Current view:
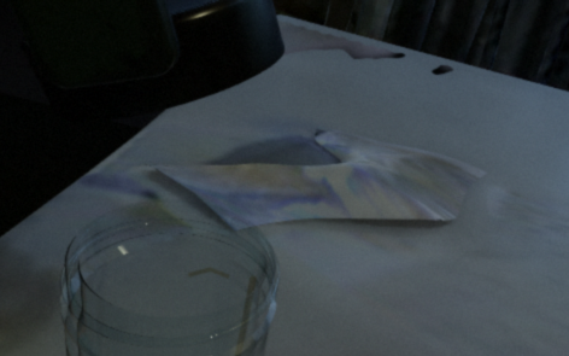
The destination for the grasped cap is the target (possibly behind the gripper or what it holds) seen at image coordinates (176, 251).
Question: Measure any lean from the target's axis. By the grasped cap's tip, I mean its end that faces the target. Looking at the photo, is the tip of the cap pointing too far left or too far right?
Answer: It's pointing too far right.
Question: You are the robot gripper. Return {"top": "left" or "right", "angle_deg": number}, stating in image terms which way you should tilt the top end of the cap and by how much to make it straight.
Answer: {"top": "right", "angle_deg": 21}
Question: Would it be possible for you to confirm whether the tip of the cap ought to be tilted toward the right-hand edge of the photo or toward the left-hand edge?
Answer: It ought to be tilted toward the left-hand edge.
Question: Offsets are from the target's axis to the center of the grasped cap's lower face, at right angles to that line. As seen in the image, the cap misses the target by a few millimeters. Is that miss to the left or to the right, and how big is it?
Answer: To the left, 1.6 mm
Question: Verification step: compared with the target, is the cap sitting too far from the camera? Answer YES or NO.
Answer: YES
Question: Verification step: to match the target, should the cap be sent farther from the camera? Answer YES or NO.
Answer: NO
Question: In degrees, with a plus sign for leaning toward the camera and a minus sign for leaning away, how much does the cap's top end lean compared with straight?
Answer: -8°
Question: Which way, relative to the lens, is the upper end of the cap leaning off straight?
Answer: Away from the lens
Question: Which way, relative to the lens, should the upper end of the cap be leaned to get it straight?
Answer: Toward the lens
